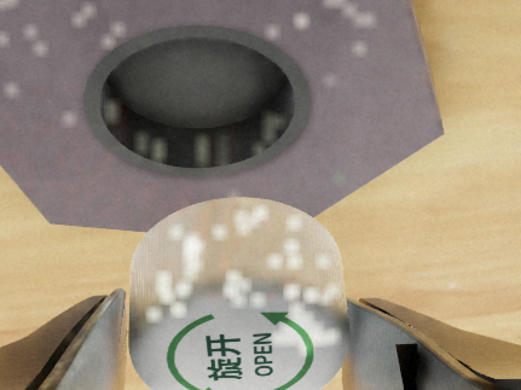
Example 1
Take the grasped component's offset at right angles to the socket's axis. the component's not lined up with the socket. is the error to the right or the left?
to the right
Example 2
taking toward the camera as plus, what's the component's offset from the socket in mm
+0.6 mm
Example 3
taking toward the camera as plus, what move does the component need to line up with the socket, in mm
-0.6 mm
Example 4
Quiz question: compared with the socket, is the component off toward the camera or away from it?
Toward it
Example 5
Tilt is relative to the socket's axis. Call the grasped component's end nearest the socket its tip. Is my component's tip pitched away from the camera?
Yes.
